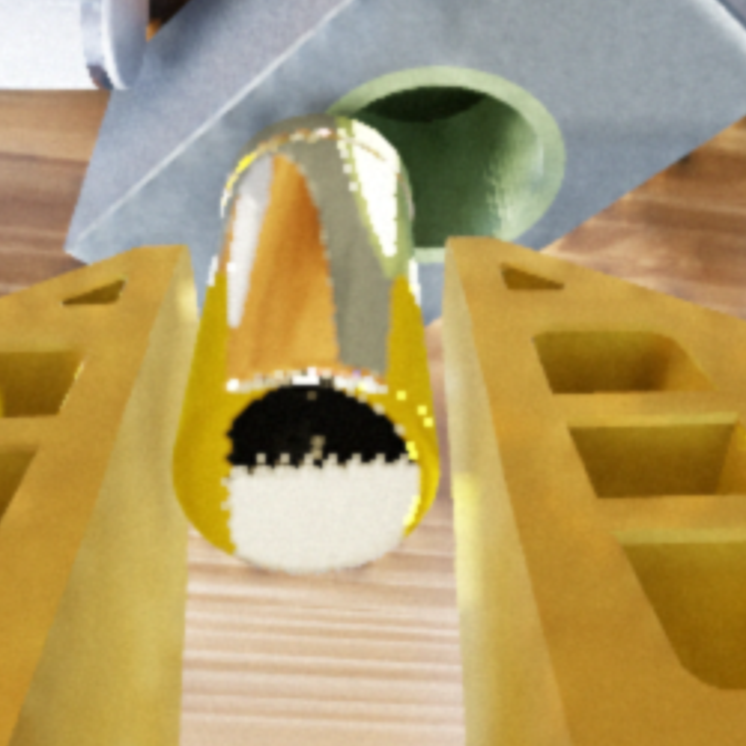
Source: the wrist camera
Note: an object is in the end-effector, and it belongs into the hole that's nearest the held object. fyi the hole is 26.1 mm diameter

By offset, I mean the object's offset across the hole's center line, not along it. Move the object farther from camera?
Yes
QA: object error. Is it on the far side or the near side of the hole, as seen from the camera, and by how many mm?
Near side, 1.0 mm
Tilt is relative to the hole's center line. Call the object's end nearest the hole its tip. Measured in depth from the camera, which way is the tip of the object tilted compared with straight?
Away from the camera
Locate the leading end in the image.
(317, 197)
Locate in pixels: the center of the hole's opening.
(432, 172)
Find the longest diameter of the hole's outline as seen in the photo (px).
221 px
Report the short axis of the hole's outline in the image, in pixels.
162 px
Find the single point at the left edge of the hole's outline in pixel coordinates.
(322, 177)
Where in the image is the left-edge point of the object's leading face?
(224, 201)
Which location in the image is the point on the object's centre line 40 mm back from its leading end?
(309, 471)
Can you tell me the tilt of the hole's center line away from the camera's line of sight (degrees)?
43 degrees
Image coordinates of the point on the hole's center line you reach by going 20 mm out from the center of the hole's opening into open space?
(447, 307)
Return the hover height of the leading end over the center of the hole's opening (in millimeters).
4.3 mm
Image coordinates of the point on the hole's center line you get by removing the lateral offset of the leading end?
(435, 198)
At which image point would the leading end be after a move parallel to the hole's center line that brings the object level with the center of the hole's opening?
(318, 171)
